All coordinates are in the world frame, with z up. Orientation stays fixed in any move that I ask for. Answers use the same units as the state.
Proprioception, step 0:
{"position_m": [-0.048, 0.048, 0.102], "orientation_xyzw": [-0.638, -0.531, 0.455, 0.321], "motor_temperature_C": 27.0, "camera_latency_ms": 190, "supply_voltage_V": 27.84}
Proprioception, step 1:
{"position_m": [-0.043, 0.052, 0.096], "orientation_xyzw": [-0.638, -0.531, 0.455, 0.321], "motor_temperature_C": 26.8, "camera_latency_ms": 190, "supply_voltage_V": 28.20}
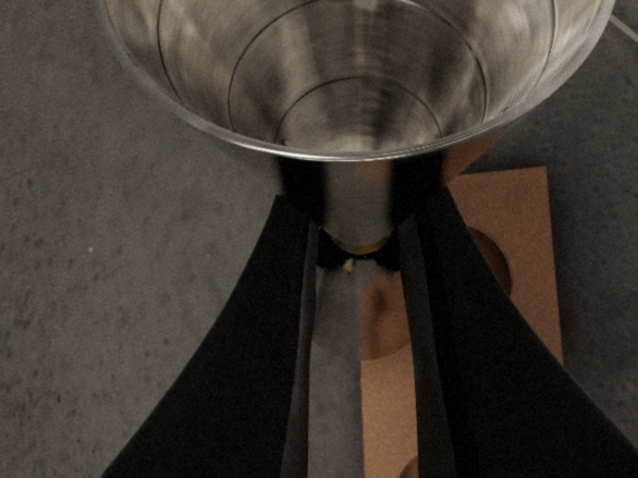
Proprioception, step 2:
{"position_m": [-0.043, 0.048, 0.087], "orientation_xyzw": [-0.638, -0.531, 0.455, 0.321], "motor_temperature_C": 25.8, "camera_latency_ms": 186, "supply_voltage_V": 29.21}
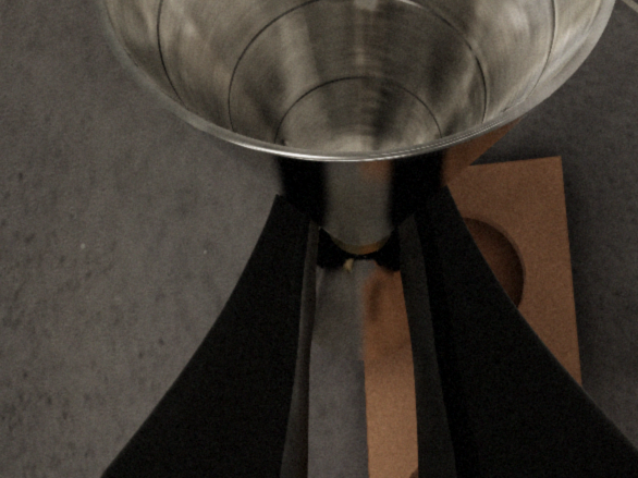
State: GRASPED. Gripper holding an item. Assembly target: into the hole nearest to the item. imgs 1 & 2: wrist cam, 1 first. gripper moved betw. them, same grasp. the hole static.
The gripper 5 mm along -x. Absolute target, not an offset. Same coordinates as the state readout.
[-0.048, 0.048, 0.087]
